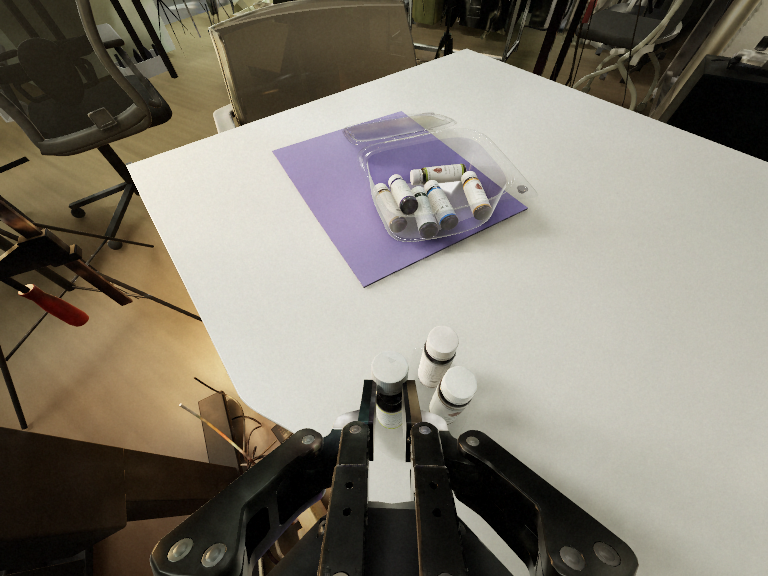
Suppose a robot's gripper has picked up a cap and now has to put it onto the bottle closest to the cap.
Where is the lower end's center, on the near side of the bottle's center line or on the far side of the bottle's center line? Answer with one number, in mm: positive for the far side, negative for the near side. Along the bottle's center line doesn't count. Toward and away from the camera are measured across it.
0.8
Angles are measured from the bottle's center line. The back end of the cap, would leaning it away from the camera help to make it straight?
No
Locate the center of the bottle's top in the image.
x=391, y=390
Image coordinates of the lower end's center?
x=389, y=378
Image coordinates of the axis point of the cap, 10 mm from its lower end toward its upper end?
x=389, y=369
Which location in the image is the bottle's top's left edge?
x=379, y=390
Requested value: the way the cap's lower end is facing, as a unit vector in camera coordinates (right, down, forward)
[-0.01, 0.72, 0.69]
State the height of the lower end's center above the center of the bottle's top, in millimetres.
22.1 mm
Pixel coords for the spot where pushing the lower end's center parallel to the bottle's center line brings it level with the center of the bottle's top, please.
x=389, y=389
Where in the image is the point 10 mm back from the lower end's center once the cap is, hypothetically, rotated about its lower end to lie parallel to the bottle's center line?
x=389, y=372
